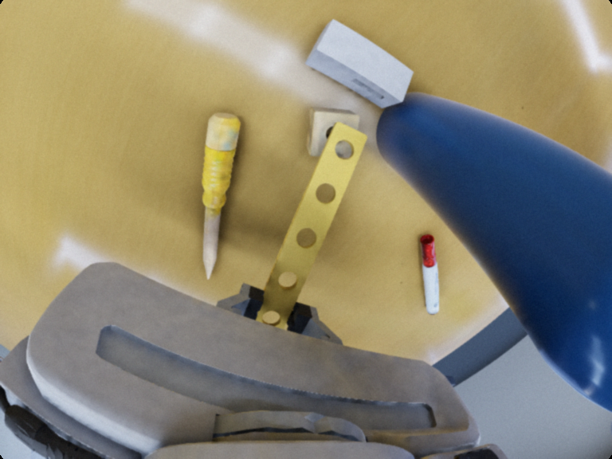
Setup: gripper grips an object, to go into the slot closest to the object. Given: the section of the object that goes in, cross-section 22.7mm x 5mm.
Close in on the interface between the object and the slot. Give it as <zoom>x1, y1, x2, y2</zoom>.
<zoom>240, 30, 460, 250</zoom>
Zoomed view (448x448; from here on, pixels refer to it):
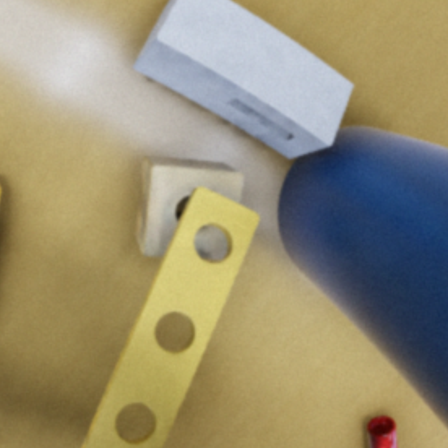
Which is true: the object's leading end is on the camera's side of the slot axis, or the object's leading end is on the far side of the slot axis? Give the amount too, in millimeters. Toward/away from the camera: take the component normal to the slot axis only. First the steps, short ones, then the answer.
Leading end at (229, 200), slot at (261, 119)
Gap along the axis ≈ 28.1 mm
Pushed straight in, it lands at (259, 128)
Its miss has a component of 8.5 px away from the camera
Scale that way ≈ 1.35 px/mm
Offset = 8.5 / 1.35 = 6.3 mm
Answer: far side, 6.3 mm
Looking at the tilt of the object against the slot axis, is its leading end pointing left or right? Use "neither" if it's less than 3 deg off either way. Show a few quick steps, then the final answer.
Leading end at (229, 200)
50 mm back along its center line: (165, 344)
If it were straight, that would be at (167, 344)
The difference has a component of 1.7 px left
At about 3.28 px/mm, that's 1.7 / 3.28 = 0.5 mm
Its back end leans asin(0.5 / 50) = 1° that way, so its leading end points right
Answer: neither
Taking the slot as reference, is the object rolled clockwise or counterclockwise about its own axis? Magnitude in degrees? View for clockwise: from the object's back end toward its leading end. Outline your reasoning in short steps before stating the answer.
Across its leading end, its midline runs from (198, 184) to (258, 216)
Matched to the slot, that would run from (199, 183) to (256, 216)
So it's rolled about 7° counterclockwise
Answer: counterclockwise, 7 deg
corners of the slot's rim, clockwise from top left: (226, 103), (234, 97), (296, 136), (286, 140)
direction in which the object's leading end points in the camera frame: [0.40, -0.91, -0.09]
